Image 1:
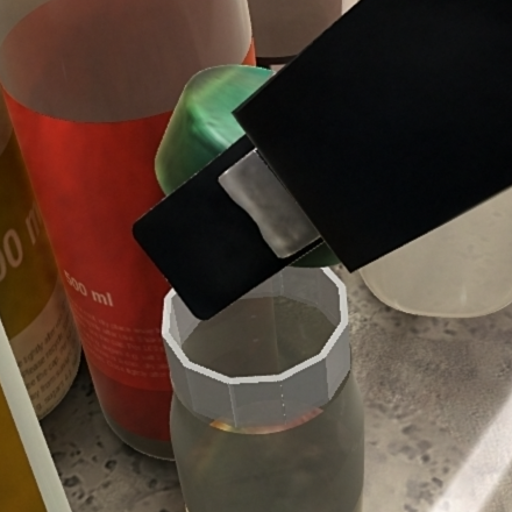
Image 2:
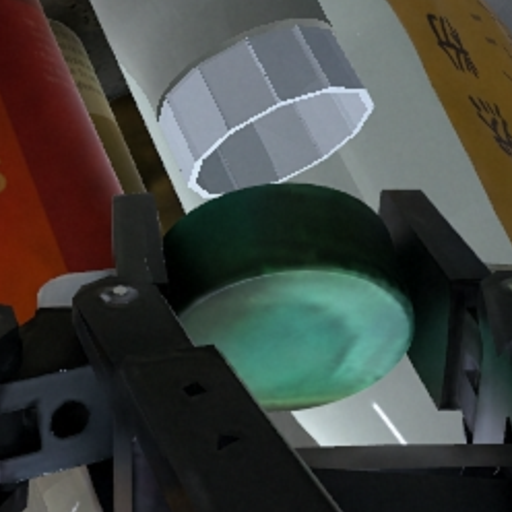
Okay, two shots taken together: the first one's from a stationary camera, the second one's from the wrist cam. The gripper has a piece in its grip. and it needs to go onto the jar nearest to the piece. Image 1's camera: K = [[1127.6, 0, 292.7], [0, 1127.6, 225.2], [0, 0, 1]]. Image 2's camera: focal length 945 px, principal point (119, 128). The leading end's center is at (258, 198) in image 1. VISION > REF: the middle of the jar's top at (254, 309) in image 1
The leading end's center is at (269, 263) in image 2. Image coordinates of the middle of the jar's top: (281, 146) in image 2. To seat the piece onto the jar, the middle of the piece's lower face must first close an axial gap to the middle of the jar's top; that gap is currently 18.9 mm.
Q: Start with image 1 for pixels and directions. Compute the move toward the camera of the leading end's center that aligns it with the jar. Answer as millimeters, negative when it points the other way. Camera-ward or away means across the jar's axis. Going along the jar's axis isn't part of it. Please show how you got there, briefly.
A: Image 1: leading end at (258, 198), jar at (254, 309)
Image 2: leading end at (269, 263), jar at (281, 146)
Let g be the gap along the axis, d the offset away from image 1's camera, and s the offset to the right in image 1
s ≈ 3.5 mm
In image 1 it looks 20.6 mm out along the axis: 0.68 g + 0.73 d - 0.01 s = 20.6
In image 2 it looks -11.1 mm across the axis (right is positive): -0.98 d - 0.18 s = -11.1
Solving: g = 18.9 mm, d = 10.7 mm
Answer: 10.7
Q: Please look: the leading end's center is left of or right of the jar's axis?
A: right
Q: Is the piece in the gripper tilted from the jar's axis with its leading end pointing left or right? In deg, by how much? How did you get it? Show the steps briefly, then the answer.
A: Leading end at (258, 198)
10 mm back along its center line: (278, 156)
If it were straight, that would be at (253, 158)
The difference has a component of 24.6 px right
At about 5.44 px/mm, that's 24.6 / 5.44 = 4.5 mm
Its back end leans asin(4.5 / 10) = 27° that way, so its leading end points left
Answer: left, 27°
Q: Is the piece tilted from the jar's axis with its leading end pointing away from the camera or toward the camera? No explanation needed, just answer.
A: toward
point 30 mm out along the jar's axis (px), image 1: (238, 194)
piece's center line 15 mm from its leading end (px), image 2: (282, 335)
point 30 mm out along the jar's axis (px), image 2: (358, 294)
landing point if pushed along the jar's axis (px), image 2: (225, 171)
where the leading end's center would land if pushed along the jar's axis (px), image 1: (267, 268)
